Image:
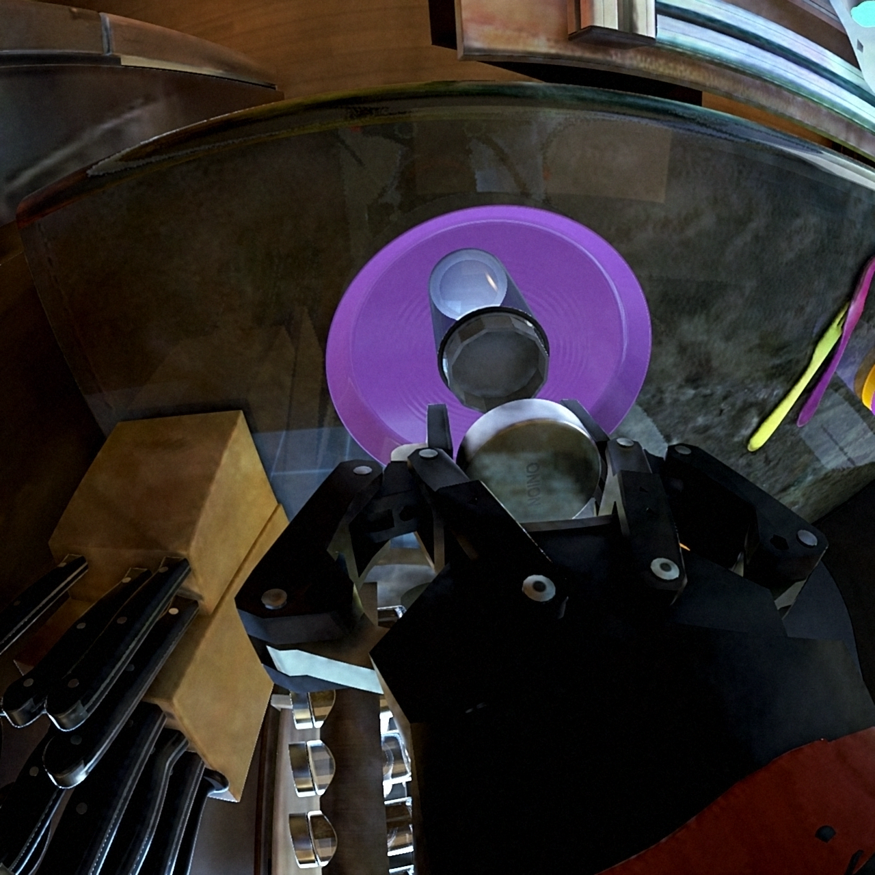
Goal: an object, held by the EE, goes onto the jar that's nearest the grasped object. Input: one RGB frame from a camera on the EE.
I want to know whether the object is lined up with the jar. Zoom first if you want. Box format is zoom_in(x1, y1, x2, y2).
zoom_in(350, 280, 660, 590)
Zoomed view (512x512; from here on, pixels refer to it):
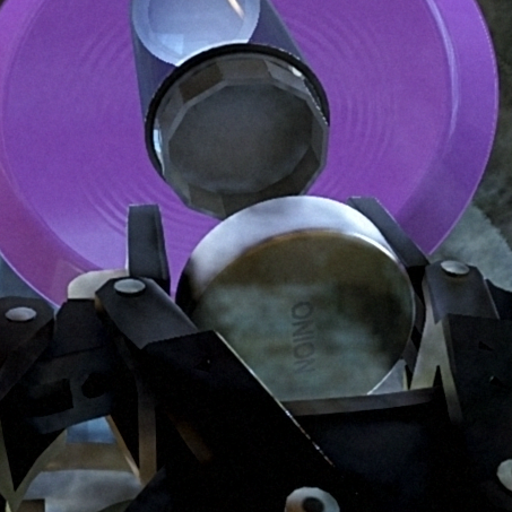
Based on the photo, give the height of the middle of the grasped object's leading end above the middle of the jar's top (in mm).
33.7 mm
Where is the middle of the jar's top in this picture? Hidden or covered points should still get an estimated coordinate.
[247, 153]
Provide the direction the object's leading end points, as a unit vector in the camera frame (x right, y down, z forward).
[-0.06, -0.50, 0.87]
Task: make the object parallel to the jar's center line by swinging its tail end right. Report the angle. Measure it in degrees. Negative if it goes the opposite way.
-4
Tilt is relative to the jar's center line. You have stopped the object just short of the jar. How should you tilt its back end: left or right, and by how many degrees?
Left, 4°
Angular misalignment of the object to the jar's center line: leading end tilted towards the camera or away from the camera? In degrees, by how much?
away, 10°
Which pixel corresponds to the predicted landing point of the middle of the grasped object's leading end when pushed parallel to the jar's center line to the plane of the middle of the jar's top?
[255, 196]
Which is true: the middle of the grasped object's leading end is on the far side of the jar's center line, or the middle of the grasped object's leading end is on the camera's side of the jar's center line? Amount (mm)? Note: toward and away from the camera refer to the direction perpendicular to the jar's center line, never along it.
far side, 11.8 mm
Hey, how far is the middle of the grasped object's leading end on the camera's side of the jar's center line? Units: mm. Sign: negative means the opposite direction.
-11.8
